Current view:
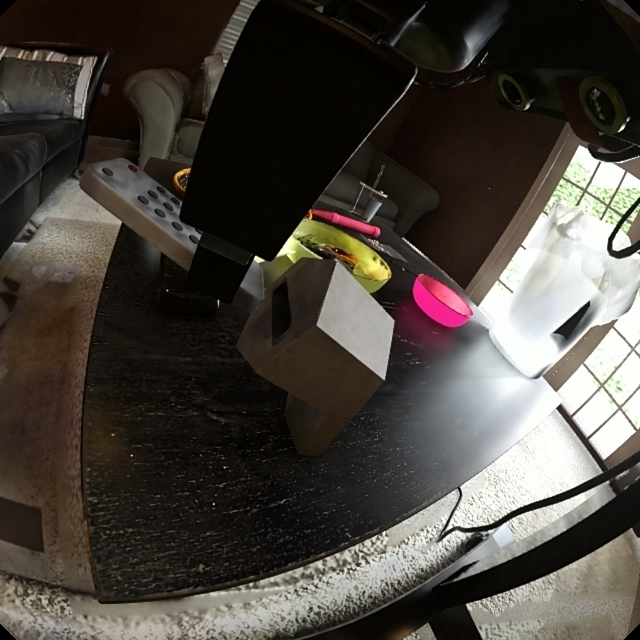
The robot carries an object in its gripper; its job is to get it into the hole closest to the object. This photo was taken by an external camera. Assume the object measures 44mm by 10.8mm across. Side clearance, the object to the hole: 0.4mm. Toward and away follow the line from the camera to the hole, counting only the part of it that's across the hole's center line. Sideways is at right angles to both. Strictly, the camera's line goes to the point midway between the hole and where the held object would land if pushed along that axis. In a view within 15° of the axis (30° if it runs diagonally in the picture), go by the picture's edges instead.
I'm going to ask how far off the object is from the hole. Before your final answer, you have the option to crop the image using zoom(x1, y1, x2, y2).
zoom(50, 90, 370, 410)
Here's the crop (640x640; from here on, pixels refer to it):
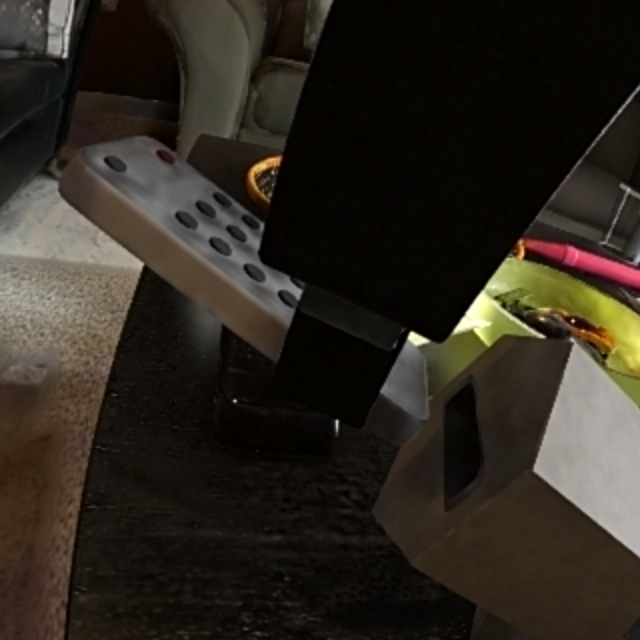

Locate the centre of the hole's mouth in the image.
(461, 433)

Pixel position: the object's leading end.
(417, 399)

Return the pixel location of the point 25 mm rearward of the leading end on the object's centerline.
(339, 340)

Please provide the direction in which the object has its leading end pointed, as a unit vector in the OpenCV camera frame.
[0.68, 0.53, 0.51]

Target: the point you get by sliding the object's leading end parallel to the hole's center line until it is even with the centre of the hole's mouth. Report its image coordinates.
(460, 433)

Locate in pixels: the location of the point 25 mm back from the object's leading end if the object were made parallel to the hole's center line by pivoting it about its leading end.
(341, 338)

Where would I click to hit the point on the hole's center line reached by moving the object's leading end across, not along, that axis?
(418, 400)

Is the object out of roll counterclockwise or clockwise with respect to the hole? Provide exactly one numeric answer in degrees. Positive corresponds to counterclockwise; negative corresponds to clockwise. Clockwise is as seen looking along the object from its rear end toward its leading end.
+5

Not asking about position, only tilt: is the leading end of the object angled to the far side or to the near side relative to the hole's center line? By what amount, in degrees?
near side, 1°

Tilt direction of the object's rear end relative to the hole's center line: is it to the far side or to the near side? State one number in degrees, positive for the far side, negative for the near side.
+1

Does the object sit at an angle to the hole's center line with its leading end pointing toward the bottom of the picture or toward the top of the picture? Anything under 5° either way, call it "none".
none

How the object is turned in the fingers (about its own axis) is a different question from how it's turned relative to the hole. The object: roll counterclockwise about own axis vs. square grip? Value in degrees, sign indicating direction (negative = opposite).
+14

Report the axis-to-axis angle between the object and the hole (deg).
2°
